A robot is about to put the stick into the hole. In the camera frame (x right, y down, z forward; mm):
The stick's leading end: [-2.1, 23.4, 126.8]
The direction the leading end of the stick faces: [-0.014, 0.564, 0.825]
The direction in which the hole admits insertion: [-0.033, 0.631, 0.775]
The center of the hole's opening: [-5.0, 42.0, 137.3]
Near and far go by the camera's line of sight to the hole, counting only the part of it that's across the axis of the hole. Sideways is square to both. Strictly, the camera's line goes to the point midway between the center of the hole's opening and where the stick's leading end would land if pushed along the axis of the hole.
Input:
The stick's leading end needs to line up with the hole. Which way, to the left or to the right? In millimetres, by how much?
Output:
left, 2 mm
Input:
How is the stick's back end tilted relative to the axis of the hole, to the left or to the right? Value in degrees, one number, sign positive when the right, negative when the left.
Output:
-1
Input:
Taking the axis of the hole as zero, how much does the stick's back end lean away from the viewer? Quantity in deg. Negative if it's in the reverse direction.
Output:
-5
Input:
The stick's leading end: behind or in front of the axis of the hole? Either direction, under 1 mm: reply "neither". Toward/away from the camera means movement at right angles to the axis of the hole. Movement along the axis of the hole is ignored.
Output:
behind
